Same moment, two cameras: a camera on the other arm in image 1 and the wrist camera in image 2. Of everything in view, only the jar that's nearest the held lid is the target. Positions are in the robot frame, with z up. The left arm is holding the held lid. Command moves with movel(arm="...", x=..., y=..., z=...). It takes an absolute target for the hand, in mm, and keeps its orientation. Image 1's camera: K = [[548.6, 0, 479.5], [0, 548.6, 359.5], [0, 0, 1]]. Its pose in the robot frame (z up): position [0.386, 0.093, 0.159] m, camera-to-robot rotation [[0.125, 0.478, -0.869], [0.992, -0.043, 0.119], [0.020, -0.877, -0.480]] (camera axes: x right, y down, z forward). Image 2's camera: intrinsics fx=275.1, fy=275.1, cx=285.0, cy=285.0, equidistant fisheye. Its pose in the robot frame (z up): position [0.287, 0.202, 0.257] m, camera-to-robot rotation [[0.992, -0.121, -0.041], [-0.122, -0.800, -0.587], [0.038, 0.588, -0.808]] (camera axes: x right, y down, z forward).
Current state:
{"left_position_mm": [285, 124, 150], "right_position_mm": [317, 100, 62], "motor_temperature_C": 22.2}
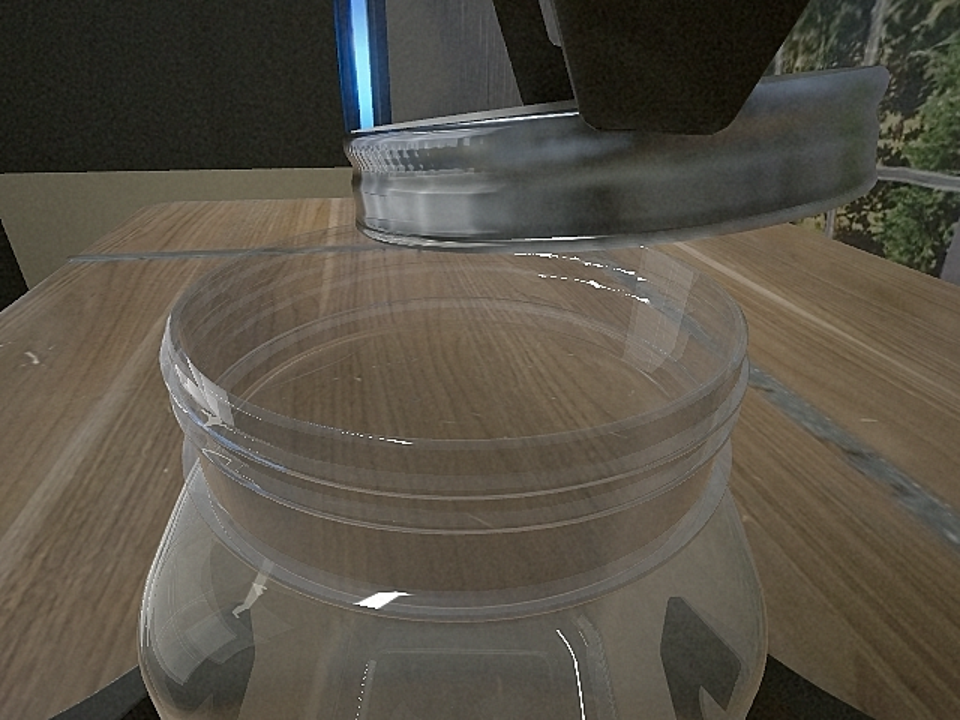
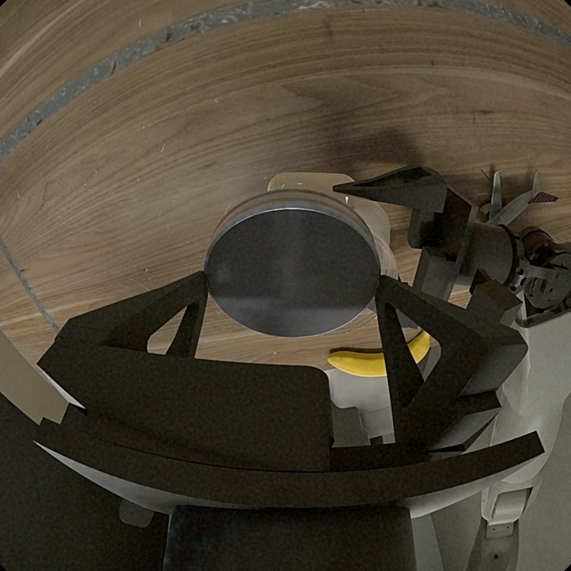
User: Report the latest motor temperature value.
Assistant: 22.2 C

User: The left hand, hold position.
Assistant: movel(arm="left", x=285, y=124, z=150)

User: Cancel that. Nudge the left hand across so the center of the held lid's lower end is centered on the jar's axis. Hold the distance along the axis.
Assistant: movel(arm="left", x=309, y=98, z=150)
